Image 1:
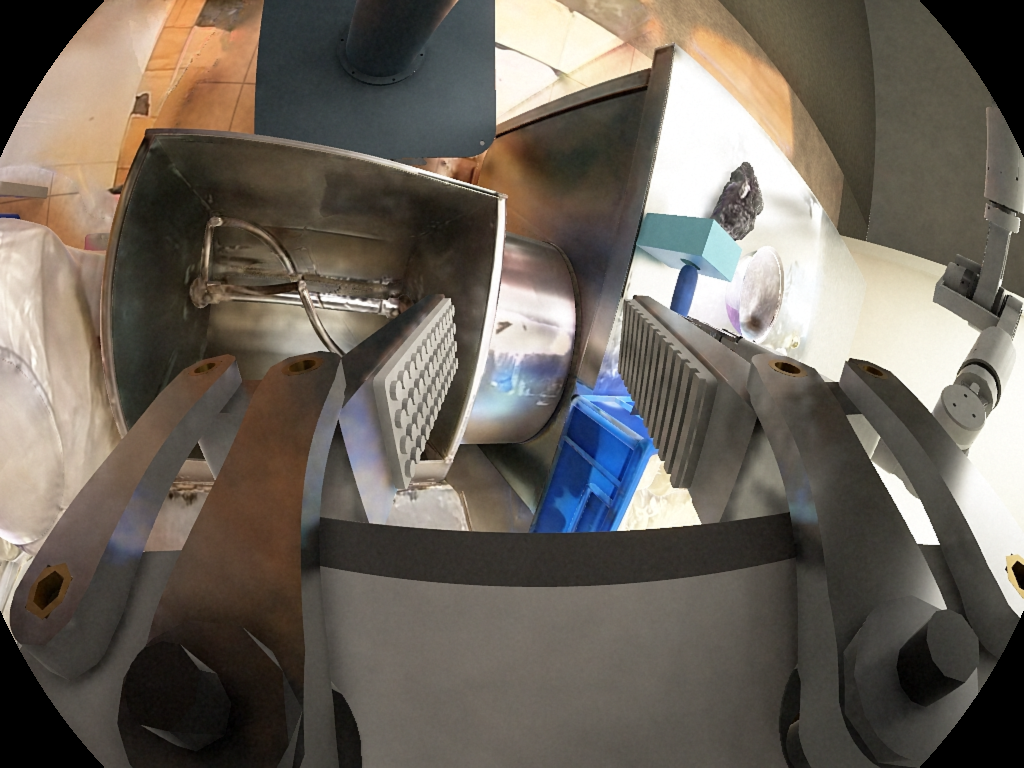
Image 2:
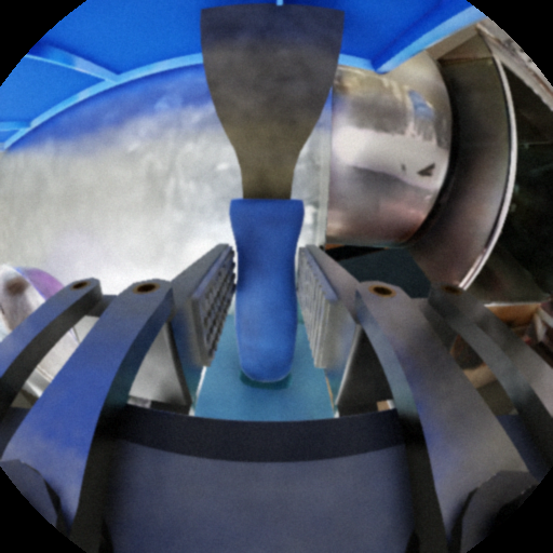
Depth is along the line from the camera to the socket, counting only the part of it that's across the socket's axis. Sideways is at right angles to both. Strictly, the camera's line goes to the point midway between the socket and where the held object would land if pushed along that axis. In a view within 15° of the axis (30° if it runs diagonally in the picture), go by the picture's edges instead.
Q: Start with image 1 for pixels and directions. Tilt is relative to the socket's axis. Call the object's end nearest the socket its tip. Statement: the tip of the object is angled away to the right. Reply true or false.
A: false
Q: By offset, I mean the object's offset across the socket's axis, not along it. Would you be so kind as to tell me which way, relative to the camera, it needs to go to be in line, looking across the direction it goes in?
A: Away from the camera
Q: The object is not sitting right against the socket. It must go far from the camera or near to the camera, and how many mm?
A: Far from the camera, by 1.3 mm.
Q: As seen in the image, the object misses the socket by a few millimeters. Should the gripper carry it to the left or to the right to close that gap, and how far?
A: To the left, 1.4 mm
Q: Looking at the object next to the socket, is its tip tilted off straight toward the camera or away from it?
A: Its tip is tilted off toward the camera.
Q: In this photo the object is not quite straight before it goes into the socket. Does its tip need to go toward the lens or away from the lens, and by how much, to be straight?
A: Away from the lens, 6°
